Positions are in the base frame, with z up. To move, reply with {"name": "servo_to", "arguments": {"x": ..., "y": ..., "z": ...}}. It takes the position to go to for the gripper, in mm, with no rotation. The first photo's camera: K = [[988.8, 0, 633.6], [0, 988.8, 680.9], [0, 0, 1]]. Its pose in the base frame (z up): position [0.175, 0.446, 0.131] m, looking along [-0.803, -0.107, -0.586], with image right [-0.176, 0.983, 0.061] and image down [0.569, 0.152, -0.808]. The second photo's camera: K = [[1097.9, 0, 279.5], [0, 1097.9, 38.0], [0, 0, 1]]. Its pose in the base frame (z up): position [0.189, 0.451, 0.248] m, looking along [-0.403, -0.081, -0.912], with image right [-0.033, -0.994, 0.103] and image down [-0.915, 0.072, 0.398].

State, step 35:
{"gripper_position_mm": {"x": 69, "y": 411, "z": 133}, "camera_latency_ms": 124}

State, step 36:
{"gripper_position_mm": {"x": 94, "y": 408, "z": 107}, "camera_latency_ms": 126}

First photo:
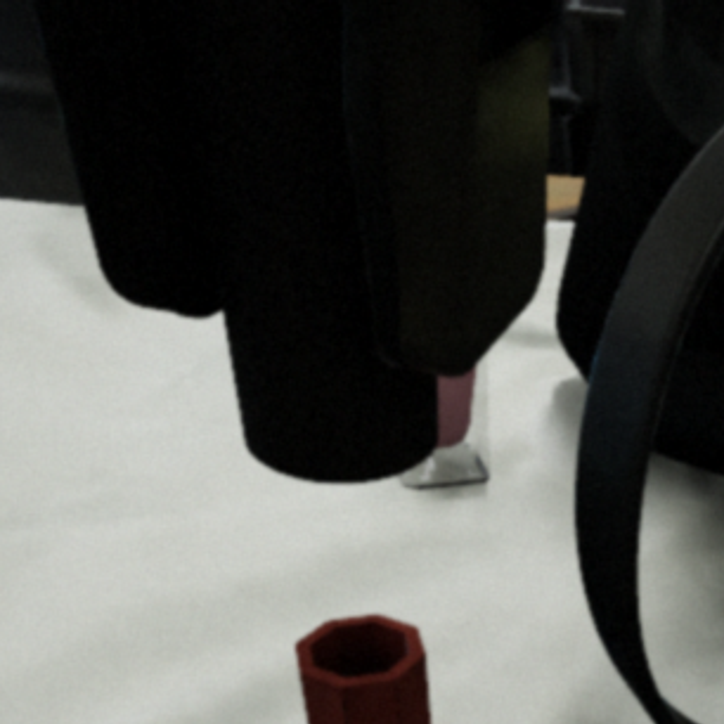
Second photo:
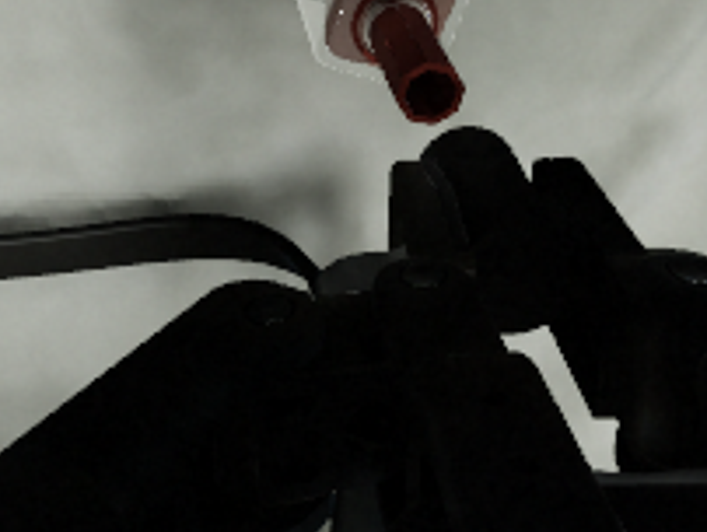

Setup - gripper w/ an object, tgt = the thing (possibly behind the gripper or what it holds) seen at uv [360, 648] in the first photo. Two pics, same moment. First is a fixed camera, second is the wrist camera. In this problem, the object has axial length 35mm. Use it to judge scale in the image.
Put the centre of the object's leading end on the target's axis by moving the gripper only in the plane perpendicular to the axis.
{"name": "servo_to", "arguments": {"x": 99, "y": 409, "z": 107}}
